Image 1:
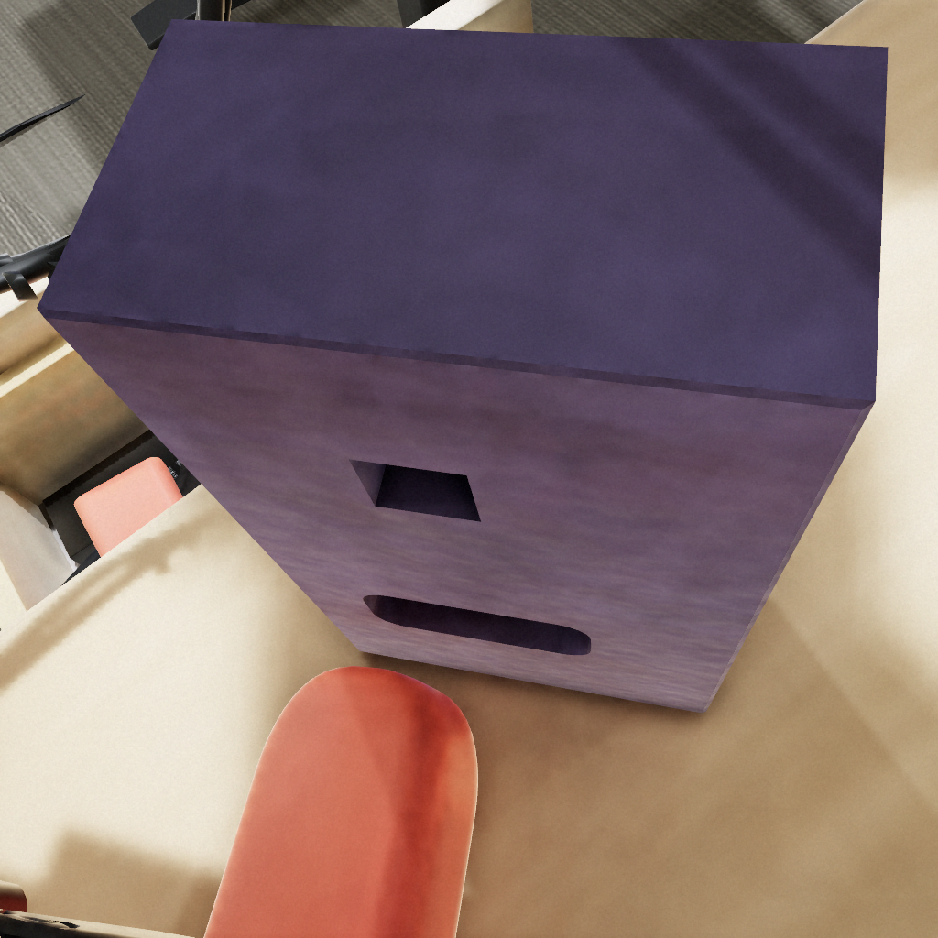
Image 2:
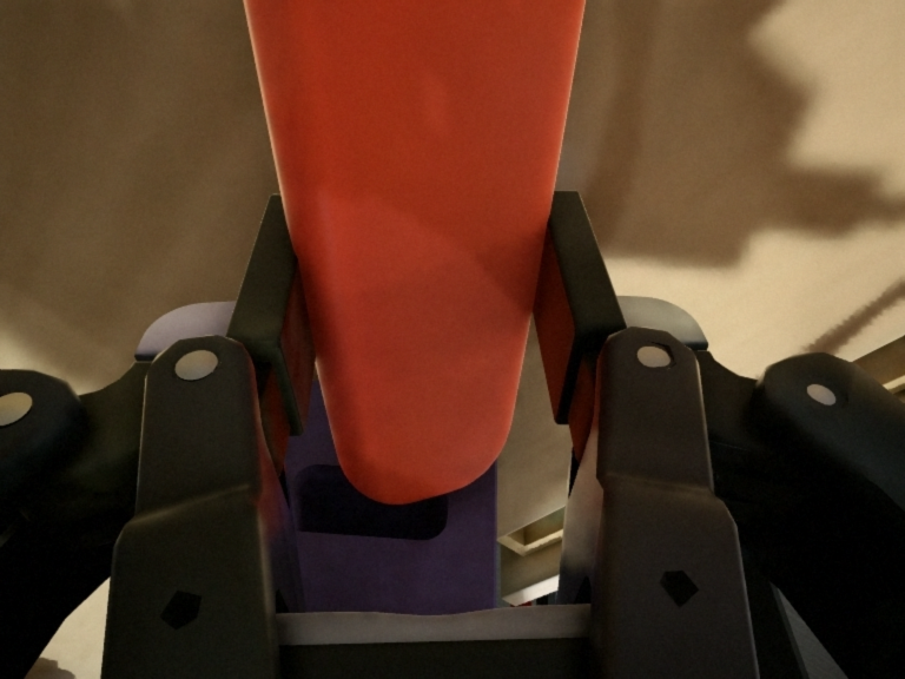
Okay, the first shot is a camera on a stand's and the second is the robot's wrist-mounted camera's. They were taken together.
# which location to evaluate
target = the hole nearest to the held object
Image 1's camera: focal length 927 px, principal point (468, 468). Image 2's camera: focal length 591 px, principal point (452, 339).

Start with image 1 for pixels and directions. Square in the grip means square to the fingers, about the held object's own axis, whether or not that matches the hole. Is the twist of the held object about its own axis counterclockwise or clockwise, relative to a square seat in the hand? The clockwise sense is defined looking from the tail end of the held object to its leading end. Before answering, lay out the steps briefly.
Across its leading end, its midline runs from (345, 672) to (436, 681)
Square in the fingers, that would run from (337, 668) to (442, 685)
So it's rolled about 16° counterclockwise
Answer: counterclockwise
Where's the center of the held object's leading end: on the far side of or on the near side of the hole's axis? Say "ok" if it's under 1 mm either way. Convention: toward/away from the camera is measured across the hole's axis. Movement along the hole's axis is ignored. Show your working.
Image 1: leading end at (389, 676), hole at (476, 625)
Image 2: leading end at (423, 472), hole at (368, 500)
Let g be the gap along the axis, d the offset away from image 1's camera, and s the offset to the right in image 1
s ≈ -13.5 mm
In image 1 it looks 12.2 mm out along the axis: 0.97 g + 0.24 d + 0.01 s = 12.2
In image 2 it looks 4.5 mm out along the axis: 0.55 g + 0.74 d + 0.38 s = 4.5
Solving: g = 11.6 mm, d = 4.4 mm
Answer: far side
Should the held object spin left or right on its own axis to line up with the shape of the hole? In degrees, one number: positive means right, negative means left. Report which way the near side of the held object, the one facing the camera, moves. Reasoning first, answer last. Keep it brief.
Across its leading end, its midline runs from (345, 672) to (436, 681)
Matched to the hole, that would run from (335, 666) to (444, 686)
So it's rolled about 23° left
Answer: 23
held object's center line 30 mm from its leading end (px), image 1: (347, 851)
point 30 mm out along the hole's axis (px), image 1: (441, 796)
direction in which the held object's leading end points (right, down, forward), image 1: [0.20, -0.89, 0.40]
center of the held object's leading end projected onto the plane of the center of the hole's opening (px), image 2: (423, 499)
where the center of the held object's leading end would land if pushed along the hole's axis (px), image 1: (404, 615)
